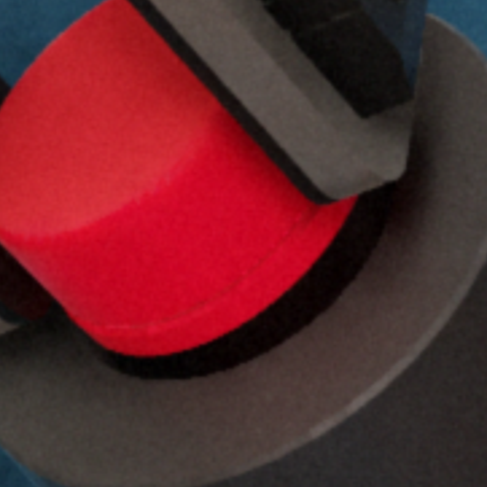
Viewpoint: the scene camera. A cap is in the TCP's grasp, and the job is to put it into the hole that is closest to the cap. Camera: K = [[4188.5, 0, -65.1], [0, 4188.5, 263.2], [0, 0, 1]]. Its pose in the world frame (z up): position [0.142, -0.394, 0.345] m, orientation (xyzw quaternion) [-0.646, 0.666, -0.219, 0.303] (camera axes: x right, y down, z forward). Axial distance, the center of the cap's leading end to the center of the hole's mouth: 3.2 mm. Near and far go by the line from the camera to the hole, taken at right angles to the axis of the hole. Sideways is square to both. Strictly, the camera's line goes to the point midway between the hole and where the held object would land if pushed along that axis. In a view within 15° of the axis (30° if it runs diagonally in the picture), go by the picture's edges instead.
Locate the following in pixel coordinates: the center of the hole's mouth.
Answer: (227, 233)
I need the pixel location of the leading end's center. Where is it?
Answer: (222, 214)
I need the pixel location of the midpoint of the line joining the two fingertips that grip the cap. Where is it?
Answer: (156, 144)
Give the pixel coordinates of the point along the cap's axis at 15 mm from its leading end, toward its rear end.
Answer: (121, 107)
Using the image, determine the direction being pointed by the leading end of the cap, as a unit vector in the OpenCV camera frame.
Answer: [0.61, 0.60, 0.52]
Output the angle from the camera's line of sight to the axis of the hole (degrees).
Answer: 50 degrees
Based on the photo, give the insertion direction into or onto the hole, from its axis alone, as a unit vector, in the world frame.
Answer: [0.00, -0.41, -0.91]
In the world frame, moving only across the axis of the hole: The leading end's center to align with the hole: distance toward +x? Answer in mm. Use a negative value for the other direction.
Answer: 1
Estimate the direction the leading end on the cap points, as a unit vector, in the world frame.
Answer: [-0.07, -0.51, -0.86]
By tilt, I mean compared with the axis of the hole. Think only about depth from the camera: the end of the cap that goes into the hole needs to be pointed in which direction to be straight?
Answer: Away from the camera
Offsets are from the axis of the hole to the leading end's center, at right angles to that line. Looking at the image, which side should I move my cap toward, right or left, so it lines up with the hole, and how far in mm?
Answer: Left, 1 mm
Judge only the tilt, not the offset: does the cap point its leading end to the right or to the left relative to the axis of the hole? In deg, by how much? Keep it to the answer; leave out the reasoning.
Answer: right, 4 degrees
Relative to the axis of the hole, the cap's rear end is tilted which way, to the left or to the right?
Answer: left
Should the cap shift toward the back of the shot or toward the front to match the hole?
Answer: Toward the back
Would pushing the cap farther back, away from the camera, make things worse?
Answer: No
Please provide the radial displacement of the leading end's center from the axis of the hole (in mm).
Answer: 2 mm
